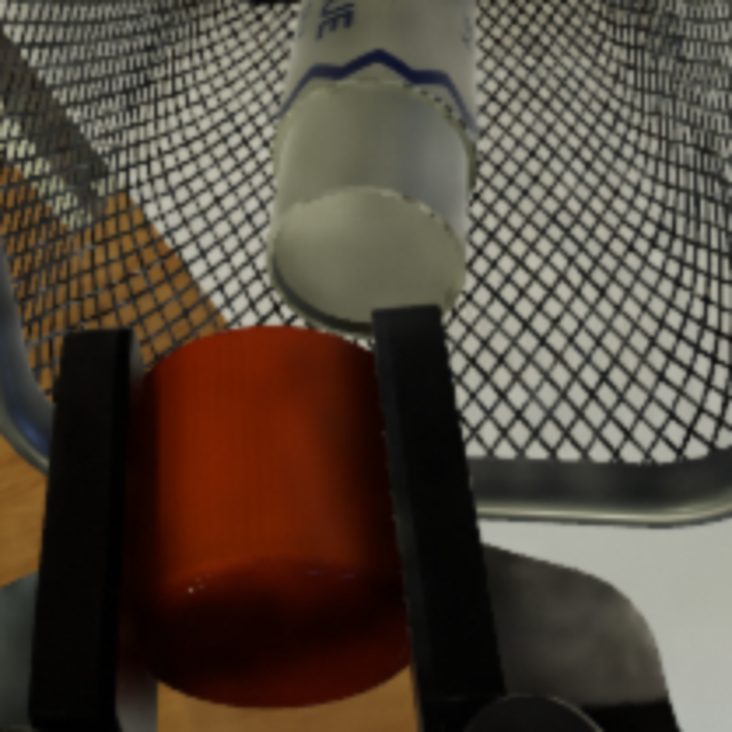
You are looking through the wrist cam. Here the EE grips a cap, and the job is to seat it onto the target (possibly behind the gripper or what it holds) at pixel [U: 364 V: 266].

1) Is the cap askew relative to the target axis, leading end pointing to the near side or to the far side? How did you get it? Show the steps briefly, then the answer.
If it were straight, the cap would be seen about 48° from end-on
It's seen about 56° from end-on
Its back end leans 56 - 48 = 8° to the far side, so its leading end points to the near side
Answer: Near side

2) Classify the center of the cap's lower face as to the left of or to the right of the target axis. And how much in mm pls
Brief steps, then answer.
Leading end at (267, 406), target at (364, 266)
Gap along the axis ≈ 24.5 mm
Pushed straight on, it lands at (293, 247)
Its miss has a component of 73.0 px left
Scale that way ≈ 8.64 px/mm
Offset = 73.0 / 8.64 = 8.4 mm
Answer: Left, 8.4 mm

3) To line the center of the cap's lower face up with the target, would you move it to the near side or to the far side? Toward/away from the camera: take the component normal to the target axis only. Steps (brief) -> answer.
Leading end at (267, 406), target at (364, 266)
Gap along the axis ≈ 24.5 mm
Pushed straight on, it lands at (293, 247)
Its miss has a component of 8.4 px to the near side
Scale that way ≈ 6.54 px/mm
Offset = 8.4 / 6.54 = 1.3 mm
Answer: Far side

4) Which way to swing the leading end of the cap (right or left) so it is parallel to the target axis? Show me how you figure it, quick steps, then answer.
Leading end at (267, 406)
20 mm back along its center line: (276, 597)
If it were straight, that would be at (239, 576)
The difference has a component of 39.1 px right
At about 11.2 px/mm, that's 39.1 / 11.2 = 3.5 mm
Its back end leans asin(3.5 / 20) = 10° that way, so its leading end points left
Answer: Right

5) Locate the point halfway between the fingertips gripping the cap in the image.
(264, 373)

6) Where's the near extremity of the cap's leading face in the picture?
(278, 322)

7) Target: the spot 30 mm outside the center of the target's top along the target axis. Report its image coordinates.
(344, 472)
